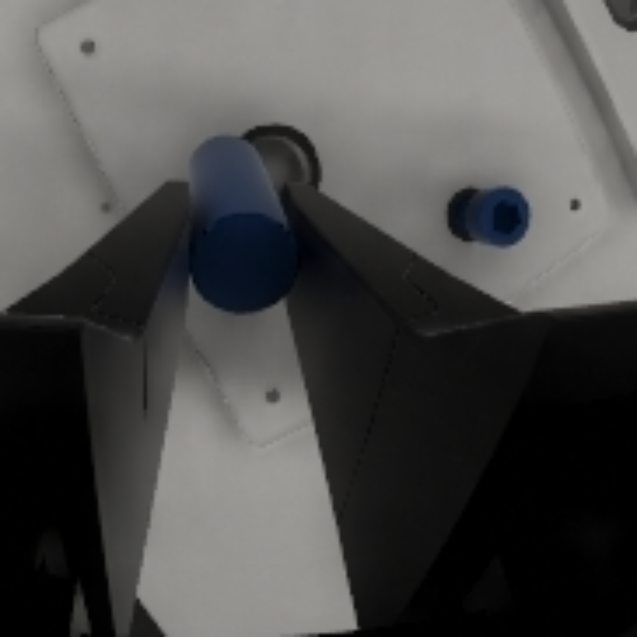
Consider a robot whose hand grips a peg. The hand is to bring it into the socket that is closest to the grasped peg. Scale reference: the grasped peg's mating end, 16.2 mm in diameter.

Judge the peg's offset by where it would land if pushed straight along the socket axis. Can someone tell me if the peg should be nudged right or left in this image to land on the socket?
It should be nudged right.
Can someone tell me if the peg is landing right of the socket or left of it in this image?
It's landing left of it.
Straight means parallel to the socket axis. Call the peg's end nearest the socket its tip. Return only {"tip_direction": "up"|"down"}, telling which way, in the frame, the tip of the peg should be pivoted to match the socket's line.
{"tip_direction": "down"}
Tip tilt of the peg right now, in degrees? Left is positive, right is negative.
-1.5°
